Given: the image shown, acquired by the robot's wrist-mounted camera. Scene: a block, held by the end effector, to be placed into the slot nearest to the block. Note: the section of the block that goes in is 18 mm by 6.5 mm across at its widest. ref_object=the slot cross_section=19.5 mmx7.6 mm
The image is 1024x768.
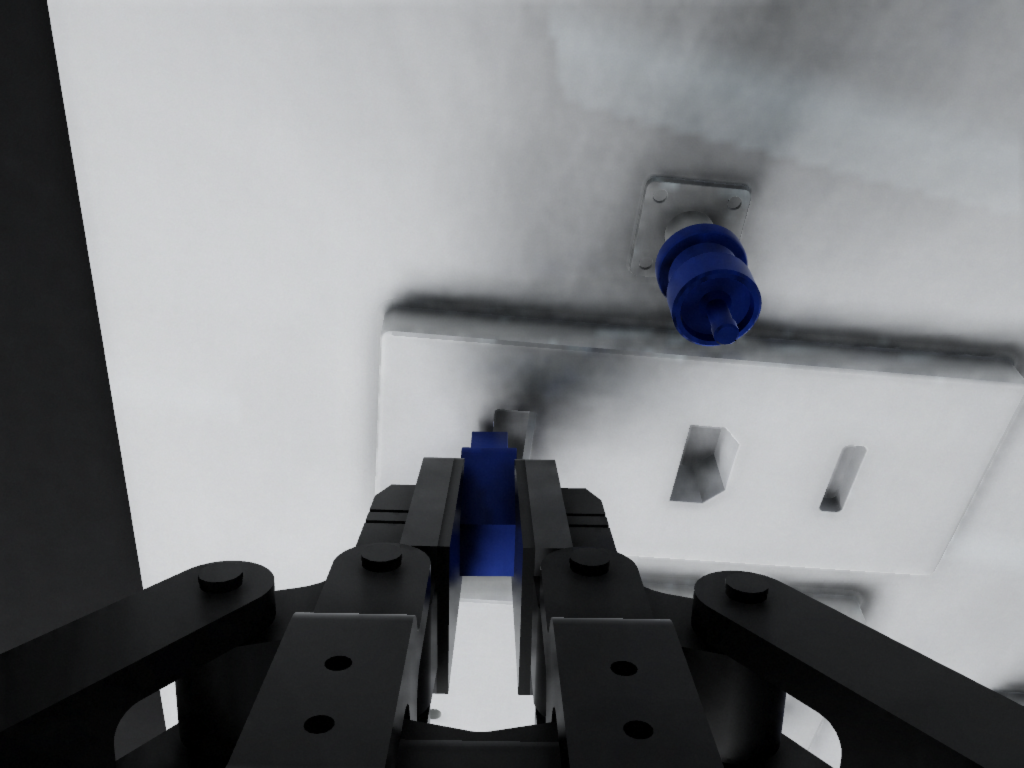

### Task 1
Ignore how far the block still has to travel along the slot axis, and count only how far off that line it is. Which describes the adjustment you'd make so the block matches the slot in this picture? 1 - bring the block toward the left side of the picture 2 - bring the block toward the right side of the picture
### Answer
2
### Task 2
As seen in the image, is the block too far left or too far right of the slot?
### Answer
Too far left
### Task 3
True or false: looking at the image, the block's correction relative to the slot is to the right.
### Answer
True
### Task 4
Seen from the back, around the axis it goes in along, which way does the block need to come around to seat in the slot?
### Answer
Clockwise
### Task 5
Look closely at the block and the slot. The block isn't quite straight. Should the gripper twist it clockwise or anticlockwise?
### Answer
clockwise
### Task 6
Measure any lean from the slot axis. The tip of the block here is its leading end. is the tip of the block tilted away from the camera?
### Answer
yes
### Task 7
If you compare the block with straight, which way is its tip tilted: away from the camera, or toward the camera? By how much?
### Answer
Away from the camera, 14 degrees
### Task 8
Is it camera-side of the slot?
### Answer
No.
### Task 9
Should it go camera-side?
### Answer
Yes.
